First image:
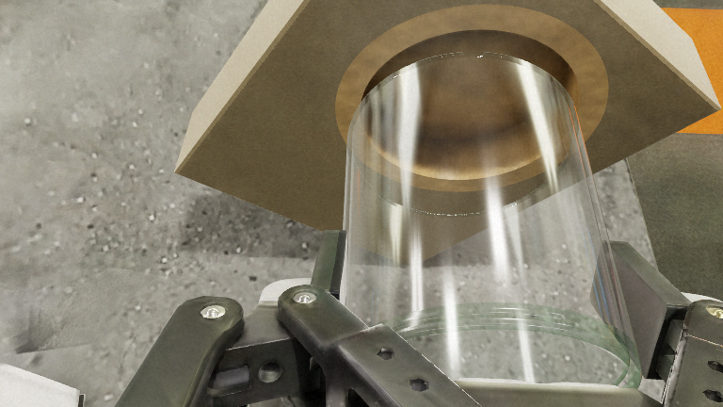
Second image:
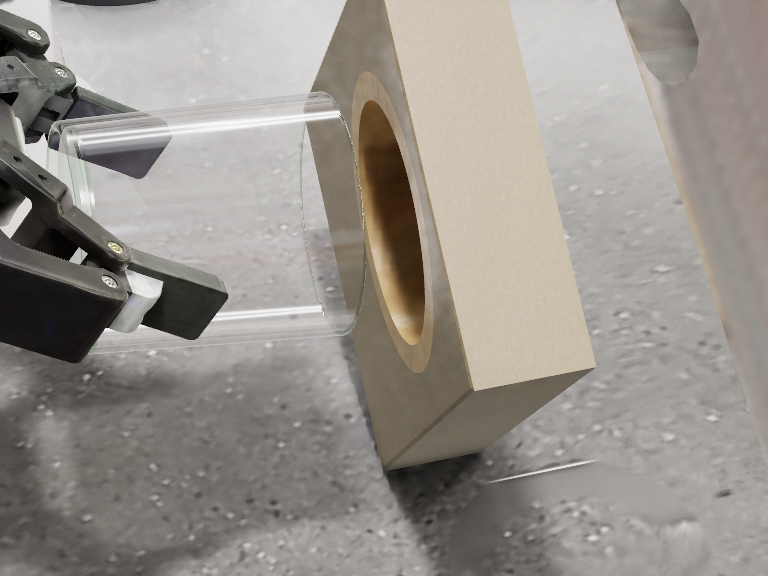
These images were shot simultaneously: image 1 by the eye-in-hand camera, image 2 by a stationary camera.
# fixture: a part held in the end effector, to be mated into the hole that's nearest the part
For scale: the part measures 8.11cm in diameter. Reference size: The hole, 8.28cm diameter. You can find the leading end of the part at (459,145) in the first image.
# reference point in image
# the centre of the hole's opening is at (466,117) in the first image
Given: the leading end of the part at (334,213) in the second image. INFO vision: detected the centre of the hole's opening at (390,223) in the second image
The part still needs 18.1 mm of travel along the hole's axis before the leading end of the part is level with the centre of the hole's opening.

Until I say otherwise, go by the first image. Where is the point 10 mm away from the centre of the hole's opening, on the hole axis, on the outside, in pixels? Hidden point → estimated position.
(467,137)

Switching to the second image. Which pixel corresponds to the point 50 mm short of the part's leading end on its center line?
(186,227)

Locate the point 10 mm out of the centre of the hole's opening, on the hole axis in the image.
(361,228)

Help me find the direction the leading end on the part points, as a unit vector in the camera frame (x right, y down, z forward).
[0.96, -0.10, 0.27]

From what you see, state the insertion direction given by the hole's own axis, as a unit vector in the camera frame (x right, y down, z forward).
[0.96, -0.18, 0.20]

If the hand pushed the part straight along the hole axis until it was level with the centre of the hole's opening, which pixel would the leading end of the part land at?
(386,204)

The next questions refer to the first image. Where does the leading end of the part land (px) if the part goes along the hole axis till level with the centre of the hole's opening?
(457,108)

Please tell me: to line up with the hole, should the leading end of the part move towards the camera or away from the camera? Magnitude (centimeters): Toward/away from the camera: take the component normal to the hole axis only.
away, 0.6 cm

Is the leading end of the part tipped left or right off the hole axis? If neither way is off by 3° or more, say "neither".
neither

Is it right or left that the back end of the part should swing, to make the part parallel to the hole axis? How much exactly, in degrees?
left, 2°

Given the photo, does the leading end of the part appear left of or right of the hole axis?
left

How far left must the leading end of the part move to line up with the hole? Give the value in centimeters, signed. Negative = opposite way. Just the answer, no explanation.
-0.3

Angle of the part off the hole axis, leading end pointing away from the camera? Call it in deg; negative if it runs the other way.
6
